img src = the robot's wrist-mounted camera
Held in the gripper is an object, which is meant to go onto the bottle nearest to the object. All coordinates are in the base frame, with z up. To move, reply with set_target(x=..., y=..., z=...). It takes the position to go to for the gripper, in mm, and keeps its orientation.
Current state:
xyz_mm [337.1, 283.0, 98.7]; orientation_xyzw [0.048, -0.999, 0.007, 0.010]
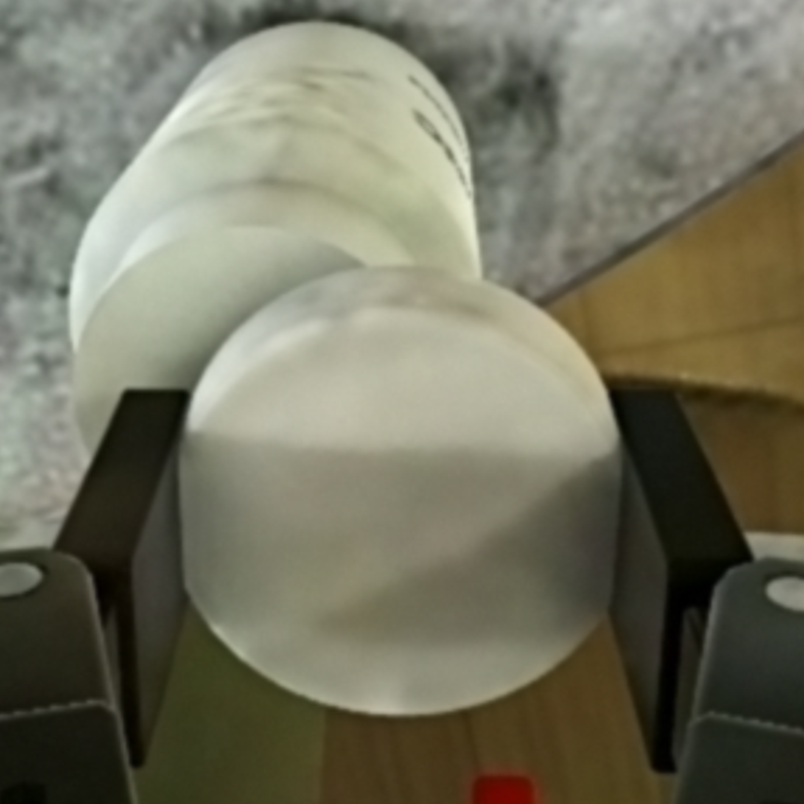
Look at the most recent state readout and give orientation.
[0.048, -0.999, 0.007, 0.010]
